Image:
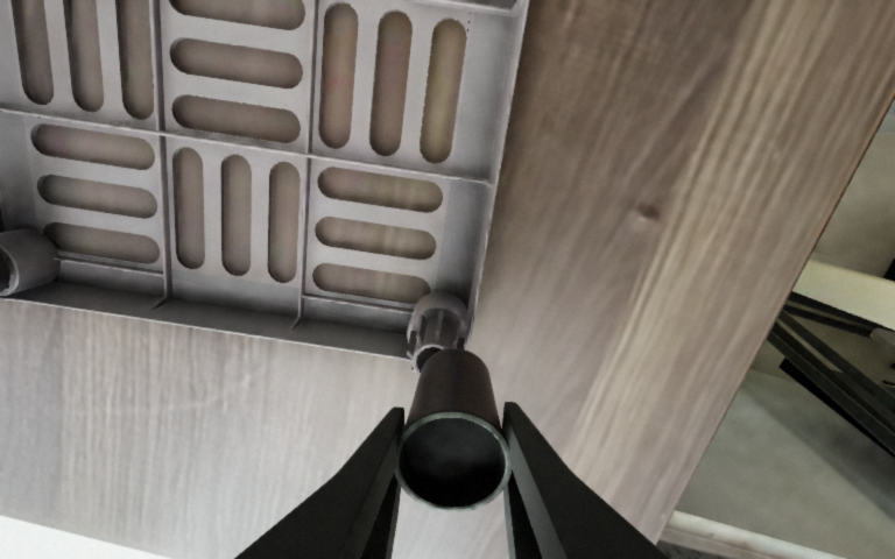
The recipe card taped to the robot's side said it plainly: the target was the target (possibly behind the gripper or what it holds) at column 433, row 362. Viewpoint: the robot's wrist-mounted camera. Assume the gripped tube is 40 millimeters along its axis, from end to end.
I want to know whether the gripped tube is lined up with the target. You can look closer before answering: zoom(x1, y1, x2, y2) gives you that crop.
zoom(320, 300, 530, 510)
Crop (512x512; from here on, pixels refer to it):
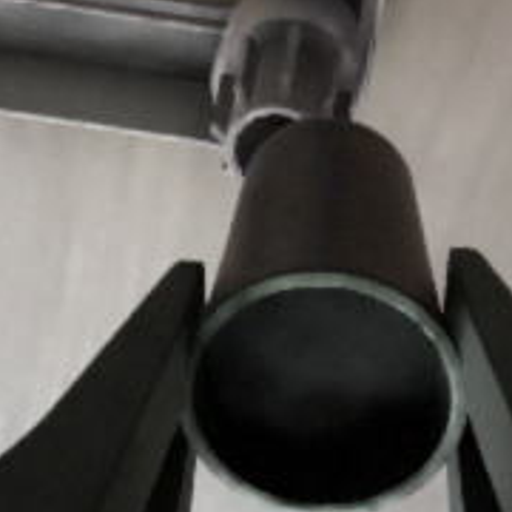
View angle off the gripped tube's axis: 29°
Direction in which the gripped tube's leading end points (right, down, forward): [0.03, -0.27, 0.96]
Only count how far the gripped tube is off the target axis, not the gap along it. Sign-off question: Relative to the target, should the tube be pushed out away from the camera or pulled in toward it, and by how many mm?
In toward the camera, 2 mm
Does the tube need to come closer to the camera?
Yes.
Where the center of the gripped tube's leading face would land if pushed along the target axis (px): (329, 173)
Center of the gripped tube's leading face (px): (328, 190)
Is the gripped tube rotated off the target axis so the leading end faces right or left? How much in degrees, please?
0°
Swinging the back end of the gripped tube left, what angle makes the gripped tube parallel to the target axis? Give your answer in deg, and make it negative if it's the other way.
0
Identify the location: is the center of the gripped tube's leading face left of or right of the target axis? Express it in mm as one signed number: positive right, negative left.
+8
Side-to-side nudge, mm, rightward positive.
-8 mm
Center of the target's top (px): (274, 151)
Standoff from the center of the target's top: 5 mm
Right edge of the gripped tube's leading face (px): (413, 199)
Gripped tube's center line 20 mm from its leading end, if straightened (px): (324, 279)
